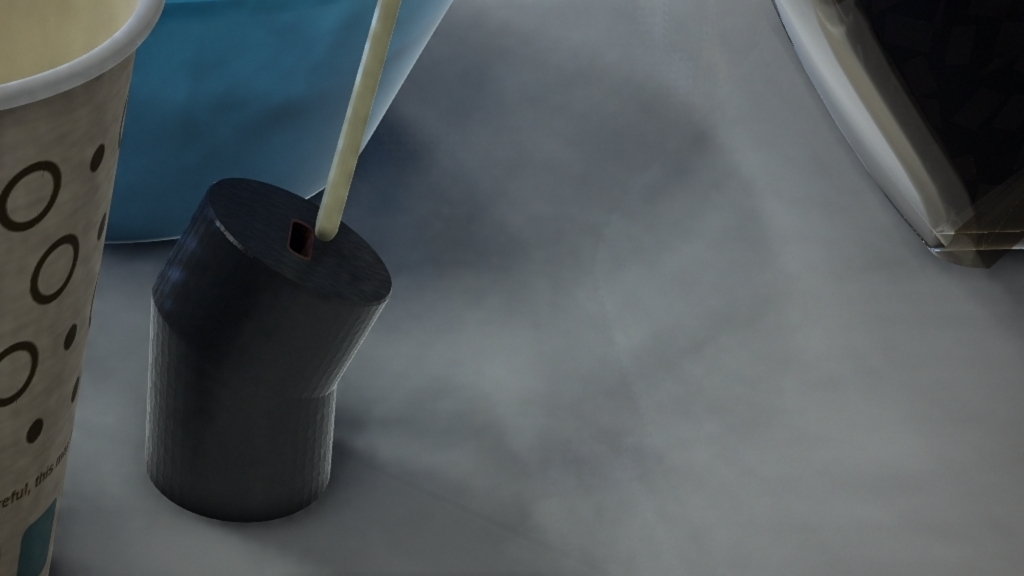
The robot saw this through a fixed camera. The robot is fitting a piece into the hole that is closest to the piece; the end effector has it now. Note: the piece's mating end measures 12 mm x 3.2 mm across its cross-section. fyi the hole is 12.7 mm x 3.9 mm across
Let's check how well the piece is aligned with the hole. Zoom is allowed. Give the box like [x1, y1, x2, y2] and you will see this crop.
[170, 0, 510, 340]
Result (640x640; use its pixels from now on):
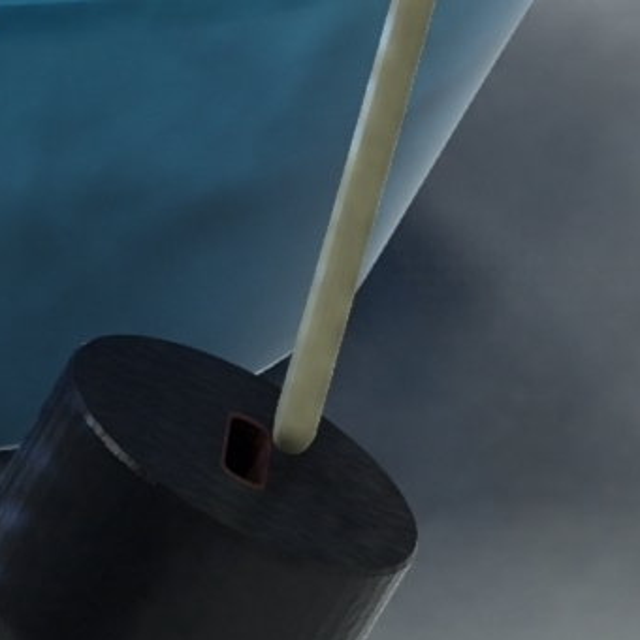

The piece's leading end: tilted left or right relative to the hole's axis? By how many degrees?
15 degrees right

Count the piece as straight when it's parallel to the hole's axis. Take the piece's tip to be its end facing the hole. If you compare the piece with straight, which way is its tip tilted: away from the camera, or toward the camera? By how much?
Toward the camera, 16 degrees

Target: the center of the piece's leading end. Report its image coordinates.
(287,453)

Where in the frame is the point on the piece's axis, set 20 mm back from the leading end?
(346,241)

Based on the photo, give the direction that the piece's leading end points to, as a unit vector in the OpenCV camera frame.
[-0.28, 0.96, 0.10]

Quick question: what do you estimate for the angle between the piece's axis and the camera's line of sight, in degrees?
84

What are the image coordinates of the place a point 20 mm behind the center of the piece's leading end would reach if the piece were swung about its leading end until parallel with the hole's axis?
(393,274)

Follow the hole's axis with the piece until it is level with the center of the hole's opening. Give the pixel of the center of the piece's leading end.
(278,467)

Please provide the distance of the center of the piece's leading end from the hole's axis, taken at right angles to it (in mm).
3
